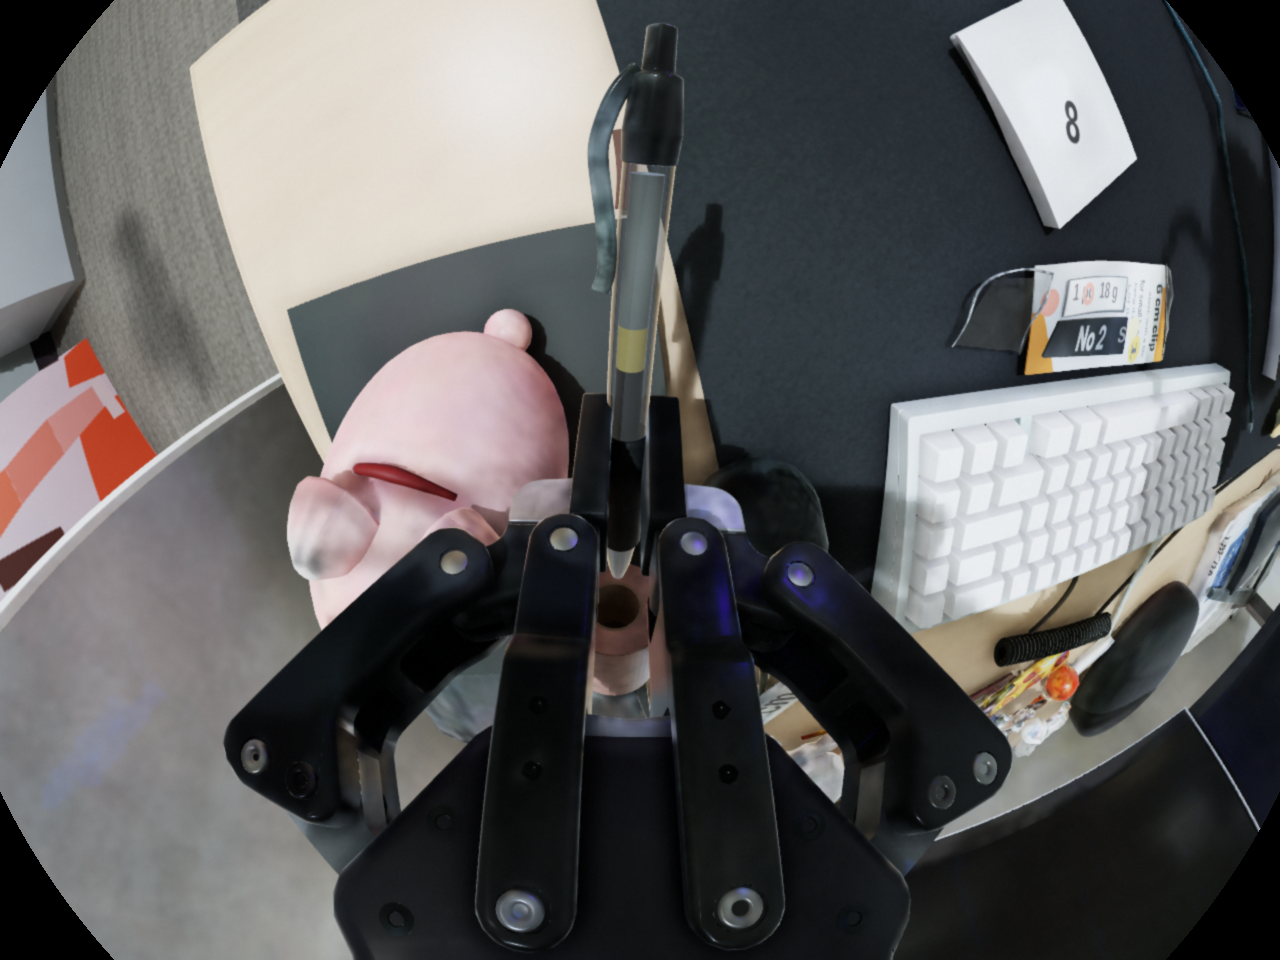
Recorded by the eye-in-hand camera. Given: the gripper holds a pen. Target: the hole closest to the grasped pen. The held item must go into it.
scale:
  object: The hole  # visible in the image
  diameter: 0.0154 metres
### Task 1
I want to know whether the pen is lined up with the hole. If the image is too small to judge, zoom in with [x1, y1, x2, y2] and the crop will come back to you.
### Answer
[520, 450, 730, 660]
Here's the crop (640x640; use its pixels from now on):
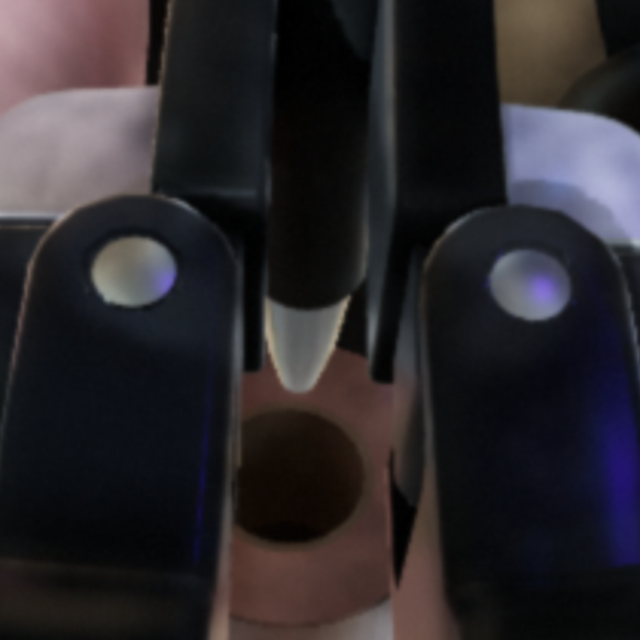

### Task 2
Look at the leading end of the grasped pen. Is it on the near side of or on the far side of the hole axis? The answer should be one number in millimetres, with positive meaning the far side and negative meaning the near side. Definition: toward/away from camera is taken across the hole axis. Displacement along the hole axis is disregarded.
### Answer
+10

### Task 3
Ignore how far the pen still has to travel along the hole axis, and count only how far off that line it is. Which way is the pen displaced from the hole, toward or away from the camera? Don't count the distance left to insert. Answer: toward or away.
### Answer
away

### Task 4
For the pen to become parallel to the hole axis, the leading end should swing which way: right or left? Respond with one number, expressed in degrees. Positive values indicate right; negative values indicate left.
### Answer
+1

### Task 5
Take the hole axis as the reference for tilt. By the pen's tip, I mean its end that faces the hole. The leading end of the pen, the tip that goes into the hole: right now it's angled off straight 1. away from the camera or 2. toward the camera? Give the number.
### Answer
2

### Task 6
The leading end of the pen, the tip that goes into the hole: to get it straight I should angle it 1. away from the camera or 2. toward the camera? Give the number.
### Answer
1
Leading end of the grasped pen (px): (298, 379)
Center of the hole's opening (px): (288, 474)
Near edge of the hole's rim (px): (285, 543)
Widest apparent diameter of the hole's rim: 153 px
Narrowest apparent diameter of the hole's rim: 134 px
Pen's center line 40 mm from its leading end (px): (319, 86)
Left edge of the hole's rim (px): (212, 471)
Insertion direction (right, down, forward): [-0.06, 0.66, 0.75]
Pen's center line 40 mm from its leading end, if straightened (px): (308, 129)
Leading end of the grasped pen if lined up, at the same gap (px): (288, 460)
